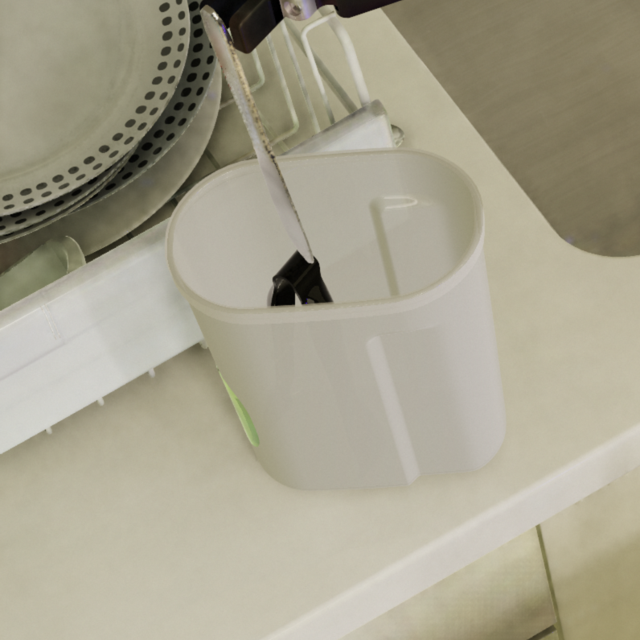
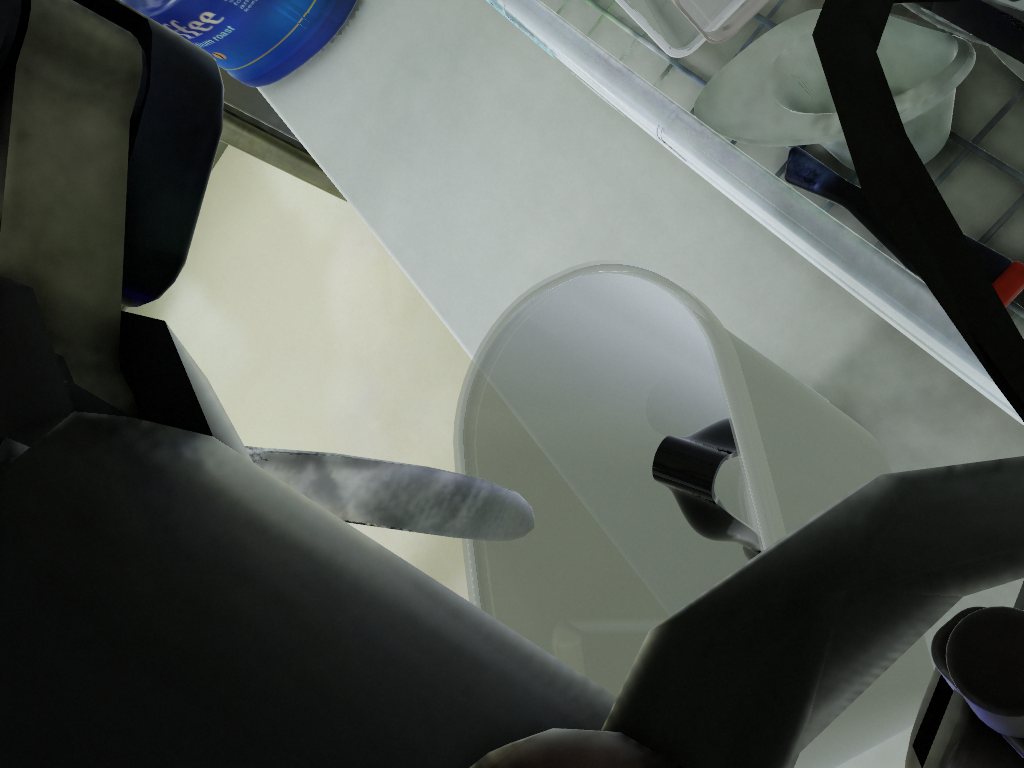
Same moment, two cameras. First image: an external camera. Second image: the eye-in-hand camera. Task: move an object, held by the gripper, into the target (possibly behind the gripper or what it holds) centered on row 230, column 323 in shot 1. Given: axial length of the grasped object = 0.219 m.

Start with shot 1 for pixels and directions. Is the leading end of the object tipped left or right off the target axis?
Right
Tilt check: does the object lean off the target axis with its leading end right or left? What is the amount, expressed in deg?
Right, 3°
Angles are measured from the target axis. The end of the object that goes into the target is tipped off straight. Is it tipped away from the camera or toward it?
away
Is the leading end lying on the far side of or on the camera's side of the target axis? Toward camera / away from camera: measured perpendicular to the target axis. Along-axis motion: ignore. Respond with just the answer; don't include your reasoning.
Camera's side
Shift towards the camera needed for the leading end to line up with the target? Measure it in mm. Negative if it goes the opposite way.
-18.8
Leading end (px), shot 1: (308, 261)
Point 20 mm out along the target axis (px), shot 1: (316, 207)
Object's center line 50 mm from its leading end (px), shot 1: (288, 209)
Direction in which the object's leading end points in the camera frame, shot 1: [0.14, 0.47, 0.87]
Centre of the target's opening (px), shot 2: (599, 532)
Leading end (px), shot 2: (532, 526)
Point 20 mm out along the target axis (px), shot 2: (560, 526)
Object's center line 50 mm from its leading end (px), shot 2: (408, 507)
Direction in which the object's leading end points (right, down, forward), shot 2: [0.66, 0.21, 0.72]
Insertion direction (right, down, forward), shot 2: [0.60, 0.21, 0.77]
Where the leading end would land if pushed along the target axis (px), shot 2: (537, 526)
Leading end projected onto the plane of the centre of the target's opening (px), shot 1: (309, 263)
